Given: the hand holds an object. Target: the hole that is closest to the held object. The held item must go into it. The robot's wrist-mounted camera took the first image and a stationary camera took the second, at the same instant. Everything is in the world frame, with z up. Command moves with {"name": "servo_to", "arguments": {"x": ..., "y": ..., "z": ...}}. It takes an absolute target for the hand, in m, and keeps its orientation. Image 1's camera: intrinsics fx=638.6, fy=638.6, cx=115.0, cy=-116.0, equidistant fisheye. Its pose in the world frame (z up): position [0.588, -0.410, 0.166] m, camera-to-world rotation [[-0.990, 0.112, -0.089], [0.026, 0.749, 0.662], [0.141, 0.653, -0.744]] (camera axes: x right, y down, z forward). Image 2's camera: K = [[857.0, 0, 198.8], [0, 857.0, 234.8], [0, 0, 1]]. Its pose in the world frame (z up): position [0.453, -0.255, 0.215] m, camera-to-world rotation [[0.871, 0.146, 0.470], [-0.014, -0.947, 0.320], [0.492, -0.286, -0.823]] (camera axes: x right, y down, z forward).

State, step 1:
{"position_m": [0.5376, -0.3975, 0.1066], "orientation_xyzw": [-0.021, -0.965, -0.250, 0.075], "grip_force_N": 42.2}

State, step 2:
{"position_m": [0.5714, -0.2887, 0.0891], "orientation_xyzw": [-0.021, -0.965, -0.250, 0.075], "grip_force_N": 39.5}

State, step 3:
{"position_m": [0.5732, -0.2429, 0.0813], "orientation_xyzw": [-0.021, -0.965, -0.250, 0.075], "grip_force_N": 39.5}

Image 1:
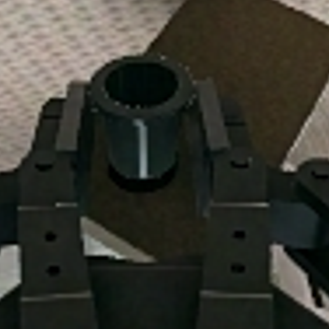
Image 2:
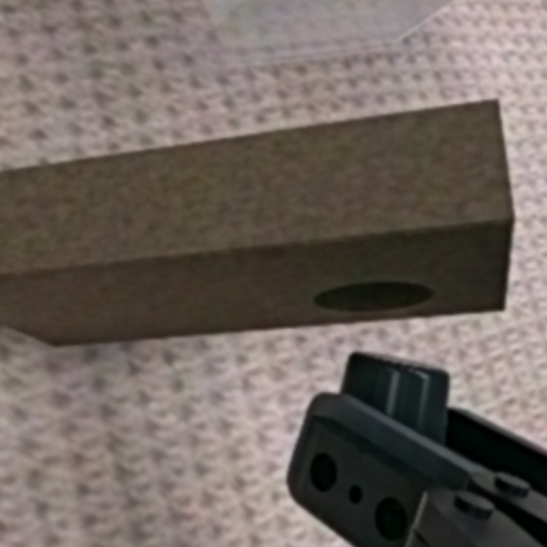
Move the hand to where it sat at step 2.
{"name": "servo_to", "arguments": {"x": 0.5714, "y": -0.2887, "z": 0.0891}}
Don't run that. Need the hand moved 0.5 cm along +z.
{"name": "servo_to", "arguments": {"x": 0.5732, "y": -0.2429, "z": 0.0863}}
